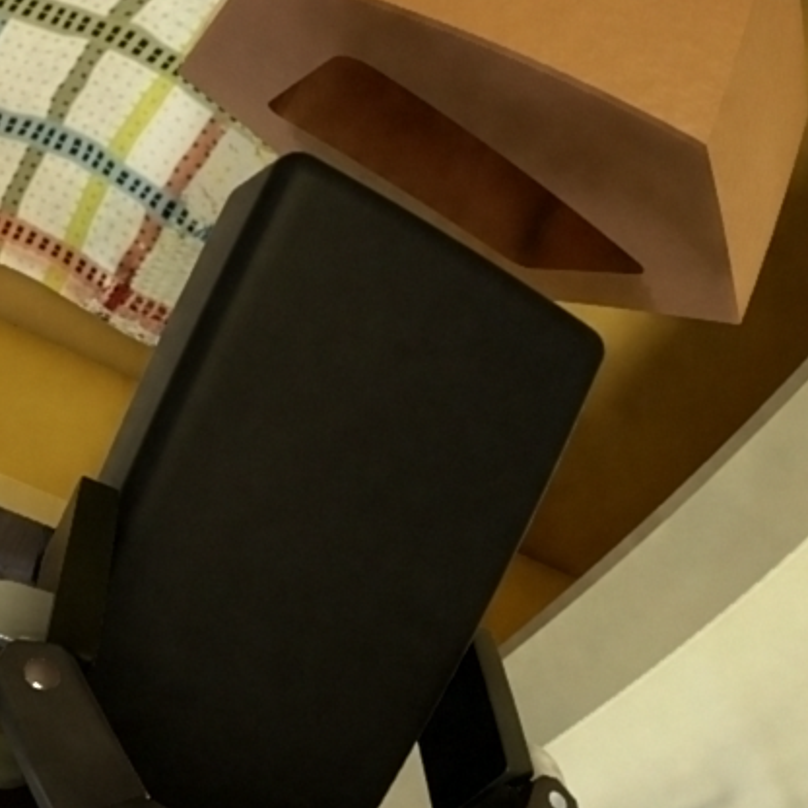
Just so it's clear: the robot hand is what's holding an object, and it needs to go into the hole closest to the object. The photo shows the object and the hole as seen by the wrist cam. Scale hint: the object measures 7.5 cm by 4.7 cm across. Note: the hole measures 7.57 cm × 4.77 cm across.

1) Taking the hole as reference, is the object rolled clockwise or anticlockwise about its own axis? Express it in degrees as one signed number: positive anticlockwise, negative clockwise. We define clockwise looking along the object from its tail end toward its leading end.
+2.9
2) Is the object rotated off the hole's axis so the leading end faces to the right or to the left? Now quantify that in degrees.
0.6° left
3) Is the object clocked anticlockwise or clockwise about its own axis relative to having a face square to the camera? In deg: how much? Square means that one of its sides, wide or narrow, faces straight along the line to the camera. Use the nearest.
21.8° clockwise
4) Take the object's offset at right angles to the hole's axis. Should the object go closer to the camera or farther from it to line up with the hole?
Closer
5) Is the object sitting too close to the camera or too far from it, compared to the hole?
Too far
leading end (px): (421, 250)
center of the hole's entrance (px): (454, 181)
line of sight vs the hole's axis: 70.6°
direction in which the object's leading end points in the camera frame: [0.42, -0.90, -0.05]
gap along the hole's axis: 15.9 mm
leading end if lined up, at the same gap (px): (422, 247)
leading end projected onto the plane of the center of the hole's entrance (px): (453, 184)
